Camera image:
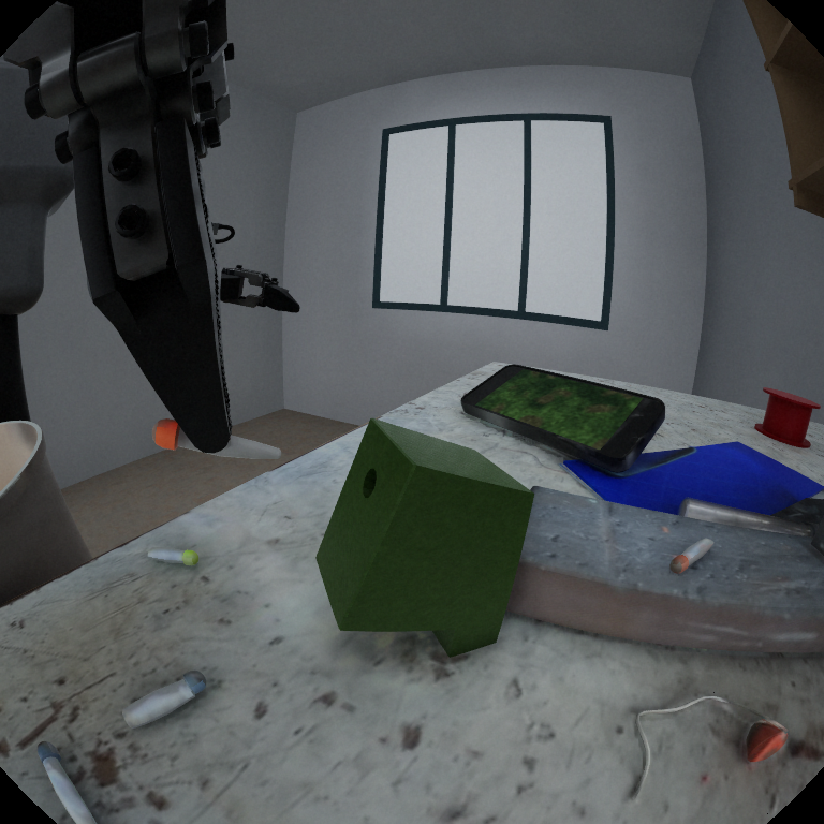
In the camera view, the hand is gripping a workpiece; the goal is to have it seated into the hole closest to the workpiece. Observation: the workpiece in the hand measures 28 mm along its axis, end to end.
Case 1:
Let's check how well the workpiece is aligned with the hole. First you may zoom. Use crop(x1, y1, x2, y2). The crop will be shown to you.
crop(70, 310, 420, 660)
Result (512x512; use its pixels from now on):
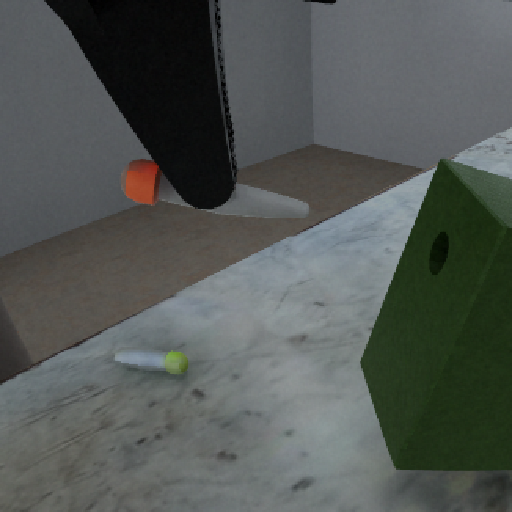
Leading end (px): (308, 211)
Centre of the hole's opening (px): (438, 253)
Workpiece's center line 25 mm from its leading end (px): (138, 181)
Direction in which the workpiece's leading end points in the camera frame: [0.87, 0.18, 0.47]
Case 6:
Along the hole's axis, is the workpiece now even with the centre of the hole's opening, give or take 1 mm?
No
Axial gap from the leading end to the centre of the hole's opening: 20.3 mm
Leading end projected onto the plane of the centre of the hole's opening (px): (433, 242)
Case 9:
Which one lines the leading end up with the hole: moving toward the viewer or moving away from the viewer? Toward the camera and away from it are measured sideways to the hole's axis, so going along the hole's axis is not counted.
Toward
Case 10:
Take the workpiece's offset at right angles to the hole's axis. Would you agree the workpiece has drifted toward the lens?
No
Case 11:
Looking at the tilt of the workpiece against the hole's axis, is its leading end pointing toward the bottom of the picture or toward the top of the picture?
Up
